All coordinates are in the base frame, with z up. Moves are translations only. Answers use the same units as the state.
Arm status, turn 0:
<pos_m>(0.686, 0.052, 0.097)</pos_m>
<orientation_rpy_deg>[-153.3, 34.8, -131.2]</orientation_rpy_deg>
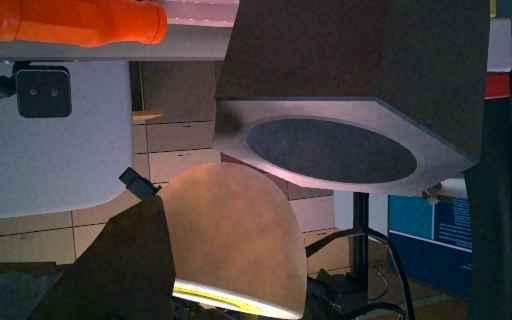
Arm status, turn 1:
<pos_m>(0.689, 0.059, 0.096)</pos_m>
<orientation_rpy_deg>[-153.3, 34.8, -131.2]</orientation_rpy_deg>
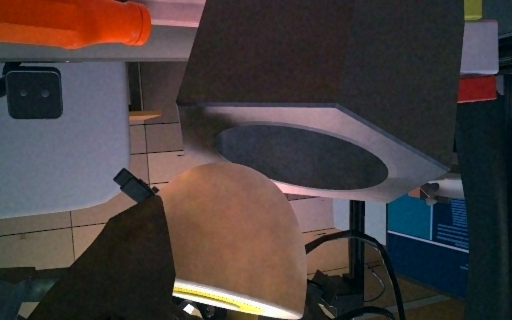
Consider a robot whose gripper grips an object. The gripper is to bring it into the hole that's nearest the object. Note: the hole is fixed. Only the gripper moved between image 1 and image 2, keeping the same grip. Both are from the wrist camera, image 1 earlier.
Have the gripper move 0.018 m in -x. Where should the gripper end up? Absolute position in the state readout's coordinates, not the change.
(0.671, 0.059, 0.096)
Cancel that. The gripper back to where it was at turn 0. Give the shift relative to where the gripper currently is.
(-0.003, -0.007, 0.001)
